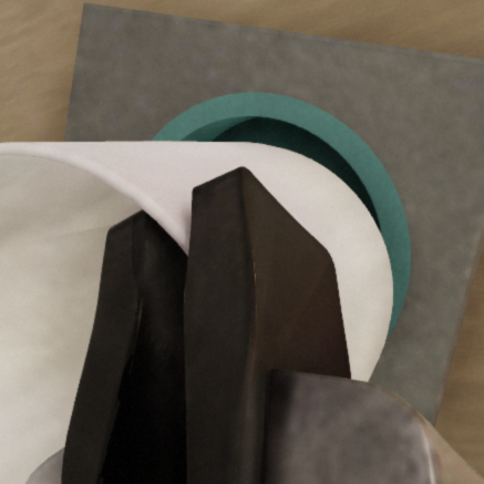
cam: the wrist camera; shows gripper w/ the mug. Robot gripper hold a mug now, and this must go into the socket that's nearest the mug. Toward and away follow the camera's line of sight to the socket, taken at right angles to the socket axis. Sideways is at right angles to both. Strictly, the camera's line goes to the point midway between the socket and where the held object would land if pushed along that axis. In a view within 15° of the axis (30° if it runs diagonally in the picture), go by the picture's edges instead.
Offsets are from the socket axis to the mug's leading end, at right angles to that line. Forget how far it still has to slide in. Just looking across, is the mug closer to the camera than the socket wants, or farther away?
closer
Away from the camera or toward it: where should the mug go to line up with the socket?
Away from it
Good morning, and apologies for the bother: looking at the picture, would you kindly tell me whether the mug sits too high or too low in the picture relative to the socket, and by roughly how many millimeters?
Too low, by 7.3 mm
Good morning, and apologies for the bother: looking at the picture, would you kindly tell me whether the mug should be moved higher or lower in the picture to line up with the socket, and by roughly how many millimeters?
Higher, by 7.3 mm
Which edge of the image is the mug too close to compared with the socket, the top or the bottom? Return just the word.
bottom
